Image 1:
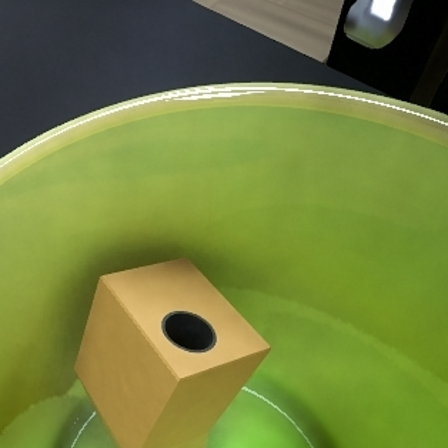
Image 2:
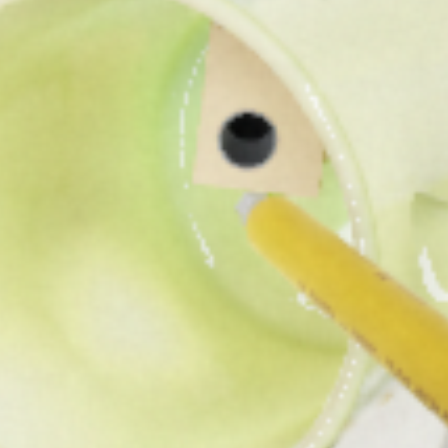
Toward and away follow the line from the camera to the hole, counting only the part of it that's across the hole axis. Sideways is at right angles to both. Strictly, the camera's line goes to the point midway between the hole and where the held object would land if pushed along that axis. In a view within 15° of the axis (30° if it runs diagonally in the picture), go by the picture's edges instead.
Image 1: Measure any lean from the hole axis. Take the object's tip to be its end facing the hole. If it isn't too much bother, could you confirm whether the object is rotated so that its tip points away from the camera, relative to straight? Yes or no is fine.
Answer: No
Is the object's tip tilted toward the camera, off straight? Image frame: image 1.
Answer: Yes.
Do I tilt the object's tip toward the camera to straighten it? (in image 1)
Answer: No.
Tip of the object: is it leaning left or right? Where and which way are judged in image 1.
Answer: Left.
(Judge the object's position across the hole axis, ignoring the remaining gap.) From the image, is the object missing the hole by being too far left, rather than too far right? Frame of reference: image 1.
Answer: No
